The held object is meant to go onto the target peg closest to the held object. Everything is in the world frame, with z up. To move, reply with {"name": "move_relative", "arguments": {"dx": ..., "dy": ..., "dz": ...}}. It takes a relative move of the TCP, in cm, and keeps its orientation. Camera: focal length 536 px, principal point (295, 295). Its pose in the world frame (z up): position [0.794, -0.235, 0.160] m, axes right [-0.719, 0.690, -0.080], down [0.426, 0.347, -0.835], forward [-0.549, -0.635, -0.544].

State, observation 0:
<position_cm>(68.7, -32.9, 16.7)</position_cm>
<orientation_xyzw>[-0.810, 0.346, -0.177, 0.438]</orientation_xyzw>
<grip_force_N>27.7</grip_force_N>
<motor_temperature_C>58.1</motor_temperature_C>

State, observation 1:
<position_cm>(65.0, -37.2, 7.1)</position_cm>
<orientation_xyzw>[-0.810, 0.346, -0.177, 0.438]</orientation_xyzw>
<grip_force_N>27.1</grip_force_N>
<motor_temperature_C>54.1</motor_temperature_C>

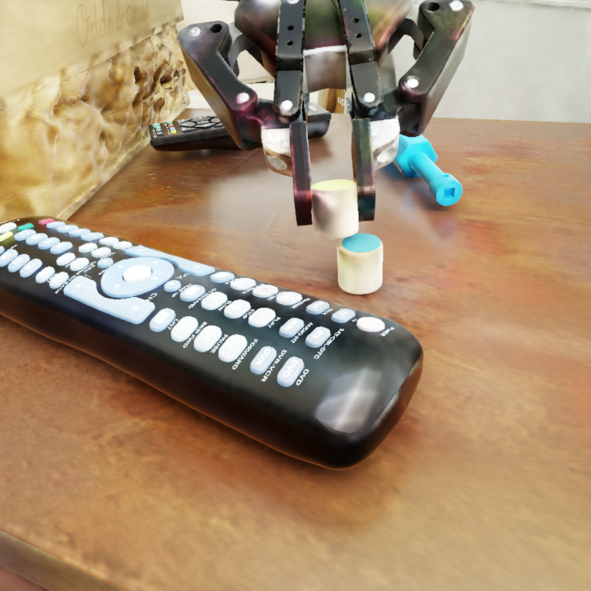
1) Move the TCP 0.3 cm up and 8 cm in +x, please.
{"name": "move_relative", "arguments": {"dx": 8.0, "dy": 0.0, "dz": 0.3}}
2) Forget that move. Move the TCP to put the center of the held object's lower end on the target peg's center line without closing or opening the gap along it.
{"name": "move_relative", "arguments": {"dx": -0.2, "dy": 1.1, "dz": 0.0}}
